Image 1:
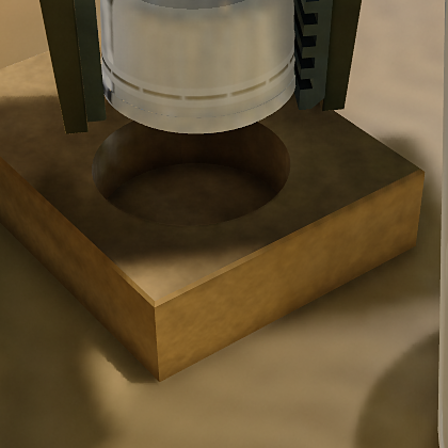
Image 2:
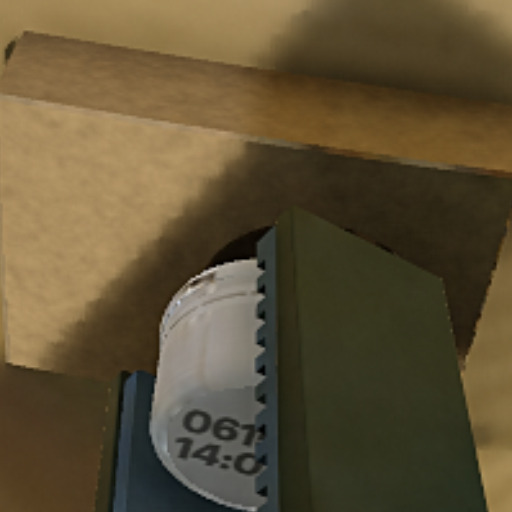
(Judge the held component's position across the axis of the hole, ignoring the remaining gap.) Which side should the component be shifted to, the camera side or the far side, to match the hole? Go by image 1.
The camera side, 6 mm.
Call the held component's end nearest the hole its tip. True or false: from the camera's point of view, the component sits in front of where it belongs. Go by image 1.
False
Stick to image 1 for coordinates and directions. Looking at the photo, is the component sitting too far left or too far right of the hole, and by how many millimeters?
Too far right, 2 mm
